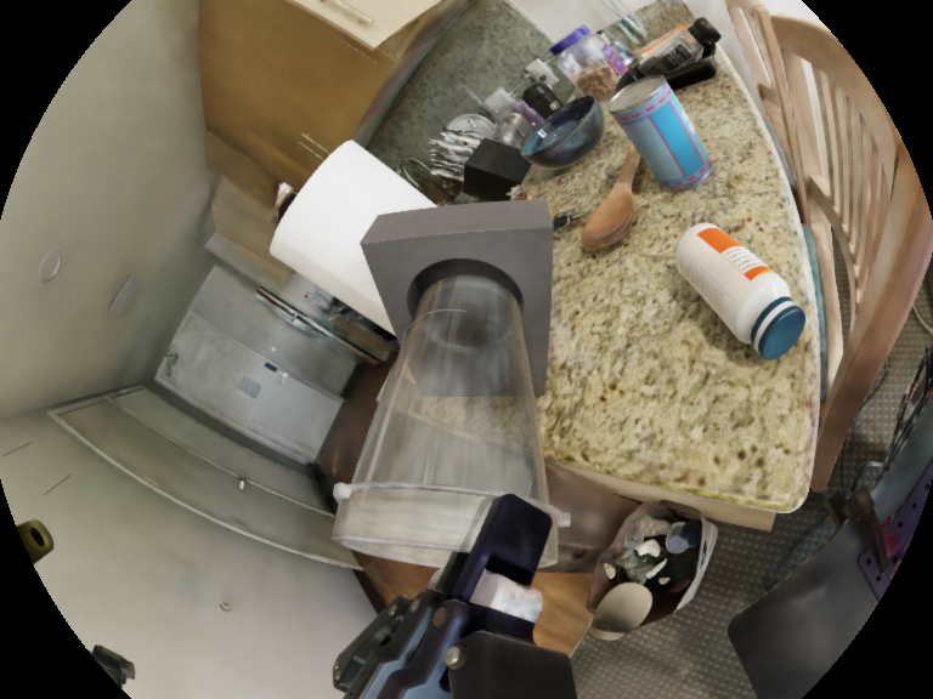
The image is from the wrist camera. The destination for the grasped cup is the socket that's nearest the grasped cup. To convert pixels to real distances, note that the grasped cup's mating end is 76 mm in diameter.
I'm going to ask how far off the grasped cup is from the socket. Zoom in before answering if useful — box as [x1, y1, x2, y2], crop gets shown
[260, 130, 760, 630]
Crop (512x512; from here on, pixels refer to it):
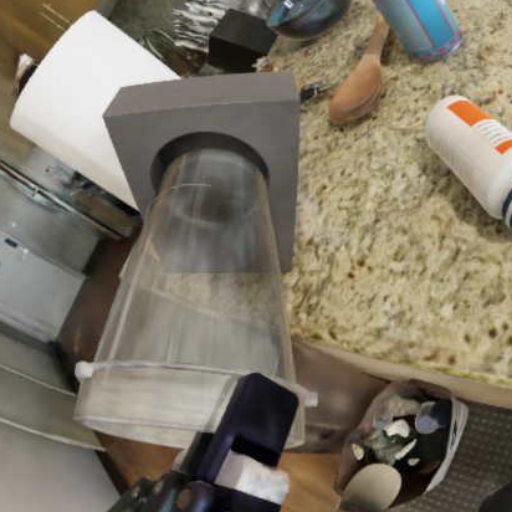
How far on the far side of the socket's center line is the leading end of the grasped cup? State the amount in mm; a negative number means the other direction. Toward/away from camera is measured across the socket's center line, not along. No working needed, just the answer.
3.6
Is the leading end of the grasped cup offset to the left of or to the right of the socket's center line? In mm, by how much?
Right, 3.5 mm
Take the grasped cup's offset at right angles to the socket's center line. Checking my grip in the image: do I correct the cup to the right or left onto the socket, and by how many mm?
Left, 3.5 mm
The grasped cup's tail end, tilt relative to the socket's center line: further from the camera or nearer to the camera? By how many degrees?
Nearer, 0.5°
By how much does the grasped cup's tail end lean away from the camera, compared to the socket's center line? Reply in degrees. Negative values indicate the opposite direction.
-0.5
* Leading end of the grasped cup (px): [213, 188]
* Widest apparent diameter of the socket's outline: 120 px
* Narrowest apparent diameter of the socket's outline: 90 px
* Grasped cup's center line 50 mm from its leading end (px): [207, 246]
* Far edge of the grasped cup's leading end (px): [209, 222]
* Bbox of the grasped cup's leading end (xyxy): [163, 146, 264, 223]
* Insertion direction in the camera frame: [0.09, -0.75, 0.66]
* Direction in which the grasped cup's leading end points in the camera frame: [0.07, -0.75, 0.66]
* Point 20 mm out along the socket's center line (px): [206, 202]
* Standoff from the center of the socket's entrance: 2.1 mm
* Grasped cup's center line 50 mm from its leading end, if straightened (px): [206, 246]
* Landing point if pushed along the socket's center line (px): [214, 186]
